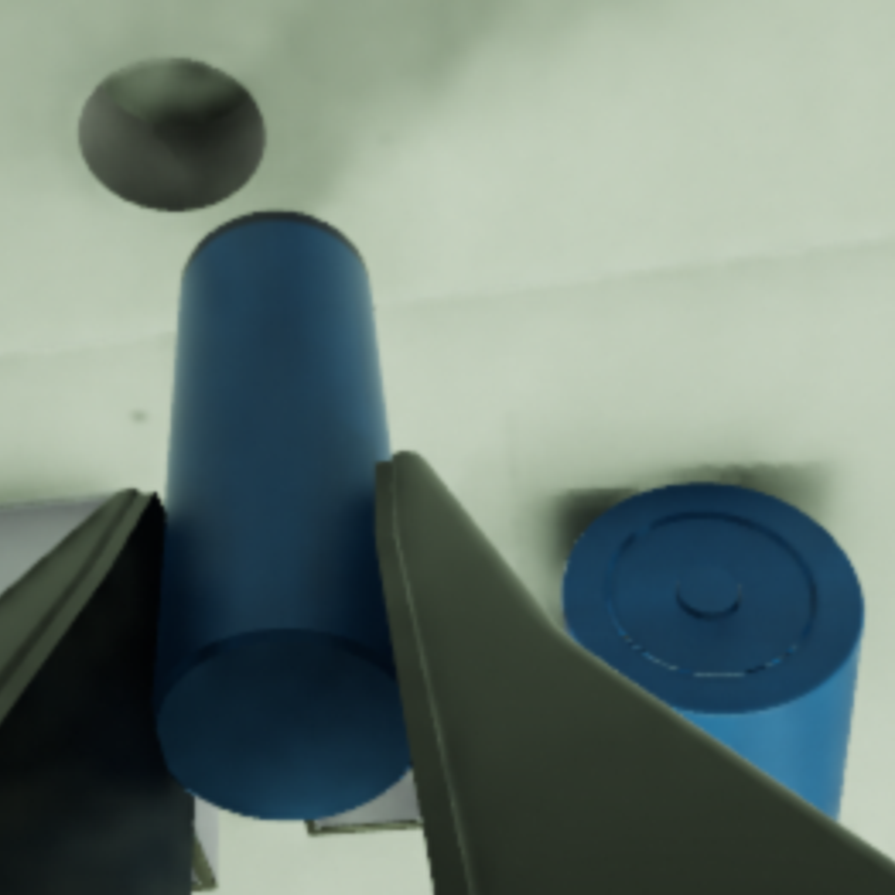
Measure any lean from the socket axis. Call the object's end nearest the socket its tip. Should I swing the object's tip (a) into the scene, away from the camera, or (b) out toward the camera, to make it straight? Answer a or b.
b

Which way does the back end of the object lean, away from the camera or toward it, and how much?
Toward the camera, 10 degrees.

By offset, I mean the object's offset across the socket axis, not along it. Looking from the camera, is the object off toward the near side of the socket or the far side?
Far side

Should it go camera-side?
Yes.

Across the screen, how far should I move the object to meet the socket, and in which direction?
9.5 mm to the left

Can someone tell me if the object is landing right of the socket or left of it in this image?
It's landing right of it.

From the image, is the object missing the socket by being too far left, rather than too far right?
No
